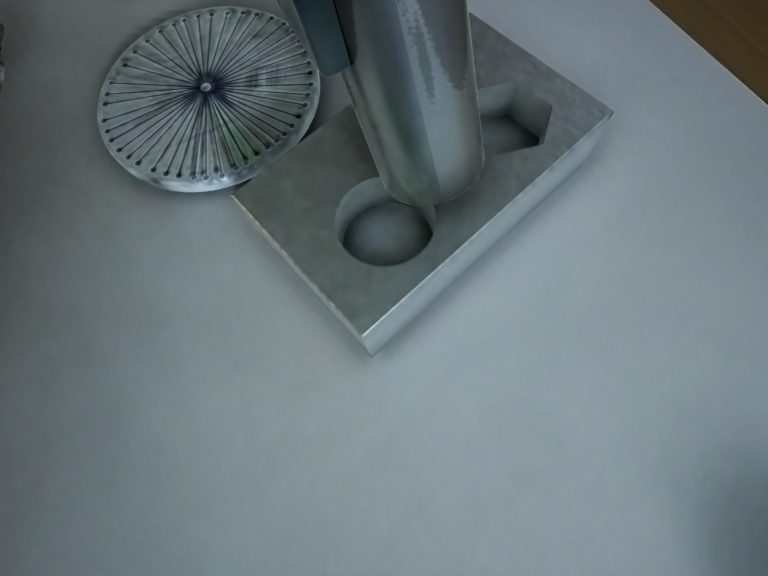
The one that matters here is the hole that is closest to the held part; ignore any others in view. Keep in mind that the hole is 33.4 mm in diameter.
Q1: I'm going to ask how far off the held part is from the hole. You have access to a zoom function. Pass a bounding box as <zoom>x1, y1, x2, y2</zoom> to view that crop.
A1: <zoom>130, 0, 590, 460</zoom>
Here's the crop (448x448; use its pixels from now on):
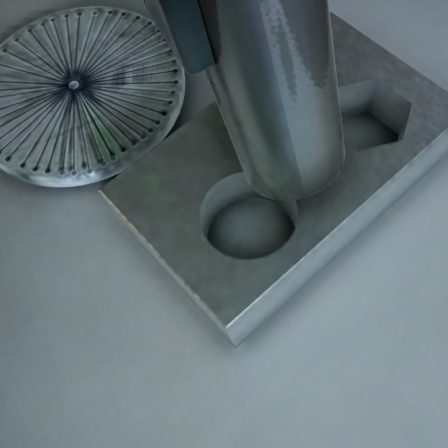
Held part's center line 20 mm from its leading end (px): x=281, y=111
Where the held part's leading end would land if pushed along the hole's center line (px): x=293, y=182
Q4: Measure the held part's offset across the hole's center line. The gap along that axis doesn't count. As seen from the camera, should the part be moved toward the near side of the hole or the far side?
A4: near
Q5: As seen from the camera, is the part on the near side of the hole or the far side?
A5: far
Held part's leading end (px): x=294, y=162
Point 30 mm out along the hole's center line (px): x=241, y=160
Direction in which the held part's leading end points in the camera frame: [0.27, 0.50, 0.83]
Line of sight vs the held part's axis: 46°
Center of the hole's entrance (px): x=248, y=213
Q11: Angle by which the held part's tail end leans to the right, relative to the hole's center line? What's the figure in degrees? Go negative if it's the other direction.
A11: -12
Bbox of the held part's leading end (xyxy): [245, 127, 345, 201]
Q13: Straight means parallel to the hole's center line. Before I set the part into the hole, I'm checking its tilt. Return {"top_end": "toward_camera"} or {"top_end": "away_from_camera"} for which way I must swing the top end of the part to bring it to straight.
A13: {"top_end": "toward_camera"}
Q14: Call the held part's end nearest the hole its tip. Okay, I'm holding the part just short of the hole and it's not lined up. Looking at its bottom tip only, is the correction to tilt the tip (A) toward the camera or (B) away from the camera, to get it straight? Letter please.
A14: B
